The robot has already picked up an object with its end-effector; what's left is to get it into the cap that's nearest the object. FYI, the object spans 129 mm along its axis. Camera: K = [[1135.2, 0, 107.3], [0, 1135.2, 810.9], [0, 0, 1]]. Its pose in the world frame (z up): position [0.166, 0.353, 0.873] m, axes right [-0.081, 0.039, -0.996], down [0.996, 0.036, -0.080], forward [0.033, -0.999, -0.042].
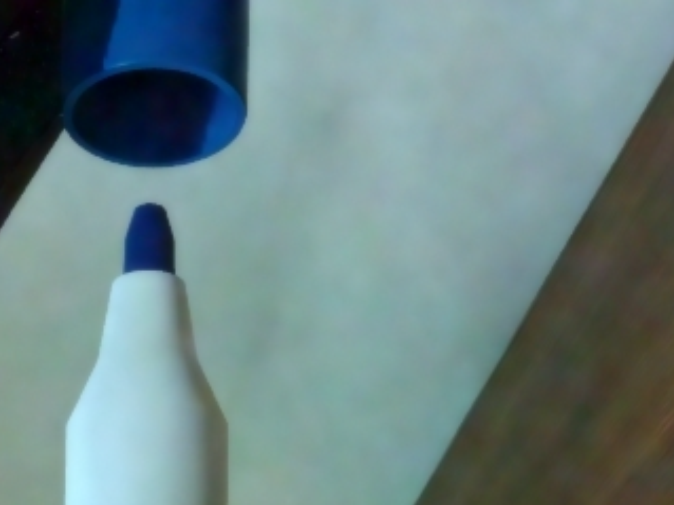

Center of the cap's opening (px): [153, 118]
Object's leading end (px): [149, 202]
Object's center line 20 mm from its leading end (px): [146, 459]
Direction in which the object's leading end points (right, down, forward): [0.01, -1.00, -0.04]
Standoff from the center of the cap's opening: 9.1 mm
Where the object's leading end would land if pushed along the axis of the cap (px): [152, 84]
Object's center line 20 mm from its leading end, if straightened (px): [144, 459]
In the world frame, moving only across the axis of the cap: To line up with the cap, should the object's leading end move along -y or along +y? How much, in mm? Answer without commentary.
-y, 4.7 mm
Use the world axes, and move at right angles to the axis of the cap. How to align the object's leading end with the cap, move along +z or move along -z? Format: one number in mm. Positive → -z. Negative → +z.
0.5
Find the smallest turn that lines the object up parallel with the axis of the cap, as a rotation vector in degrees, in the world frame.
[0, 0, 0]
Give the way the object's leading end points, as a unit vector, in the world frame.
[-1.00, 0.00, 0.07]
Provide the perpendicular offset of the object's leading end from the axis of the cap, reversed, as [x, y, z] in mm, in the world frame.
[0.0, -4.7, -0.5]
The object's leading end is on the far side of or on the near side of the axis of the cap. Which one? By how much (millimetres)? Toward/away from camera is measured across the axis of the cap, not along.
Near side, 4.7 mm
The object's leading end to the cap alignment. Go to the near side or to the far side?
Far side
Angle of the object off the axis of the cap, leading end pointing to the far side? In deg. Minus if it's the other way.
-0.2
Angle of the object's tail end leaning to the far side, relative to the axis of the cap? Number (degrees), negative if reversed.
0.2
